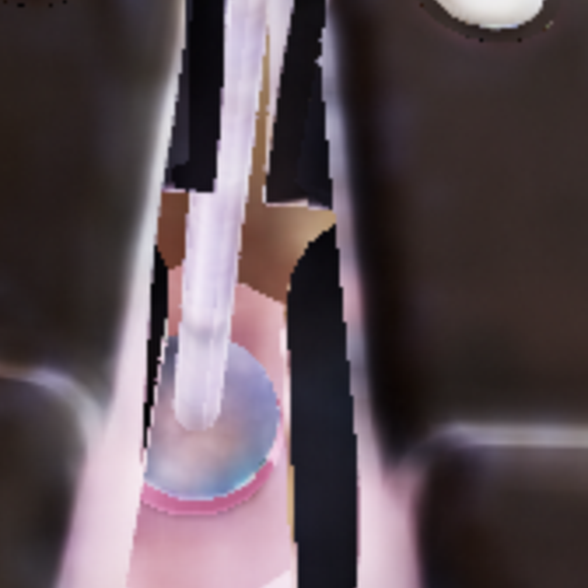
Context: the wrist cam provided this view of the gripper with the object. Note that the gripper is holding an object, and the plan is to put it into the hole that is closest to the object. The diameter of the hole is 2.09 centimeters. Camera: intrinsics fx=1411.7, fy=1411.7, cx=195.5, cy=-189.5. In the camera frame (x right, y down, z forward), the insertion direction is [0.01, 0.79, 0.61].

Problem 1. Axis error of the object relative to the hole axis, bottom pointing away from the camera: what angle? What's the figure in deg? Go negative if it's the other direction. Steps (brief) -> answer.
If it were straight, the object would be seen about 29° from end-on
It's seen about 24° from end-on
Its top leans 29 - 24 = 5° towards the camera, so its bottom points away from the camera
Final answer: 5

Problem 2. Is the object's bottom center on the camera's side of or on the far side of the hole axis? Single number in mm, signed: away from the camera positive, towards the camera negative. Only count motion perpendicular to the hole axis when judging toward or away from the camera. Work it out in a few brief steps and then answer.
Bottom at (195, 416), hole at (193, 425)
Gap along the axis ≈ 2.1 mm
Pushed straight in, it lands at (195, 426)
Its miss has a component of 1.1 px towards the camera
Scale that way ≈ 8.24 px/mm
Offset = 1.1 / 8.24 = 0.1 mm
Final answer: -0.1

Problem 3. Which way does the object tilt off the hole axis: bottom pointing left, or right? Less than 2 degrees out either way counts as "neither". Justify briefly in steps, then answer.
Bottom at (195, 416)
50 mm back along its center line: (219, 175)
If it were straight, that would be at (192, 134)
The difference has a component of 26.5 px right
At about 10.83 px/mm, that's 26.5 / 10.83 = 2.4 mm
Its top leans asin(2.4 / 50) = 3° that way, so its bottom points left
Final answer: Left
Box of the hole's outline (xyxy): [103, 344, 283, 515]
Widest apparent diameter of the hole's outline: 180 px
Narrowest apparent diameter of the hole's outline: 171 px
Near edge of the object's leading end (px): (196, 502)
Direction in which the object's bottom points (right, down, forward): [-0.04, 0.73, 0.68]
